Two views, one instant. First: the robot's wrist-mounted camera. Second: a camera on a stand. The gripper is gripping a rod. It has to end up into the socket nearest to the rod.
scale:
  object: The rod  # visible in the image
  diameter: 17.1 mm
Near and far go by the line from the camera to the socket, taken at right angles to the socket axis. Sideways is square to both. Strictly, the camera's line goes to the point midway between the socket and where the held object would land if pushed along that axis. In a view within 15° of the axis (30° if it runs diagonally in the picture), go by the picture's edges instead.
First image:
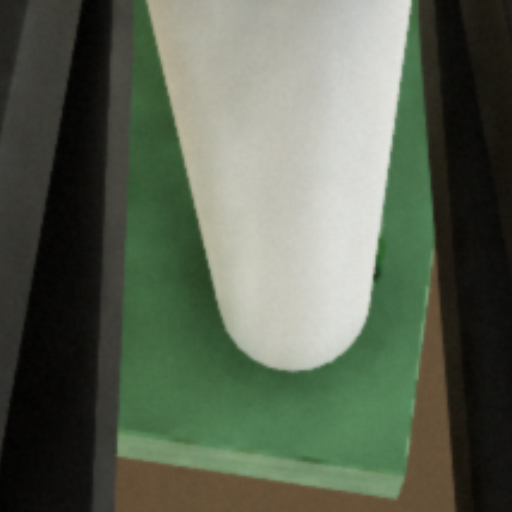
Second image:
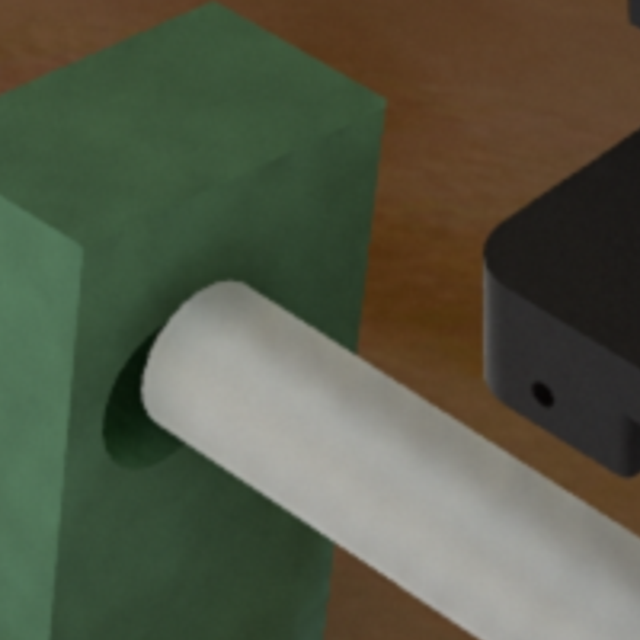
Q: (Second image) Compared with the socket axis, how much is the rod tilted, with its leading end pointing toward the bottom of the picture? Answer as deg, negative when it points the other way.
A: -1

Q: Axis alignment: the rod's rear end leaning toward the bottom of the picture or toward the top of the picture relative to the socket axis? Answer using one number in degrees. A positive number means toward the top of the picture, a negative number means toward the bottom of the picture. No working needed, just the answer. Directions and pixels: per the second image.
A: -1

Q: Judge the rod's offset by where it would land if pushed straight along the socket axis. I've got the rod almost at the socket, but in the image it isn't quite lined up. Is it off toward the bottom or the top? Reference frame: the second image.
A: top

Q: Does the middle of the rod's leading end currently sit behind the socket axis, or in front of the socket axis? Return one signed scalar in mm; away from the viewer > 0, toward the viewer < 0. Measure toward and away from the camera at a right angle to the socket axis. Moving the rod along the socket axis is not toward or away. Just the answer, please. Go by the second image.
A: -4.3

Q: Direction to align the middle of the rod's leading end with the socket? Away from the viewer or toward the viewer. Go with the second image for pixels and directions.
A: Away
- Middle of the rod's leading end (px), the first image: (294, 293)
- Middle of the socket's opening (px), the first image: (308, 242)
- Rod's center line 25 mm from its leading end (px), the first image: (291, 236)
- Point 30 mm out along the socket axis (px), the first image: (303, 172)
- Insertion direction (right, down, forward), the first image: [-0.01, 0.39, 0.92]
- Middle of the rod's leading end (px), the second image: (201, 353)
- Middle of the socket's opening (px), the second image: (164, 392)
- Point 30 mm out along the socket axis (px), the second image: (370, 522)
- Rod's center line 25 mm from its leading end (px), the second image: (372, 466)
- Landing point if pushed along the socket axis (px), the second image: (172, 336)
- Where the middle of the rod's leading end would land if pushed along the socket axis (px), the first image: (295, 301)

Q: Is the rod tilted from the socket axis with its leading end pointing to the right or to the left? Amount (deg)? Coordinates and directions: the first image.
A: 1 deg left

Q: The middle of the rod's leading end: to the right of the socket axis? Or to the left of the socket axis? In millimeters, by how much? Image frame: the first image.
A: 1.4 mm left

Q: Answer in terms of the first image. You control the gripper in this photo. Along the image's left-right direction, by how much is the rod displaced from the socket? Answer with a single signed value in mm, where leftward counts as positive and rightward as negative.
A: +1.4 mm
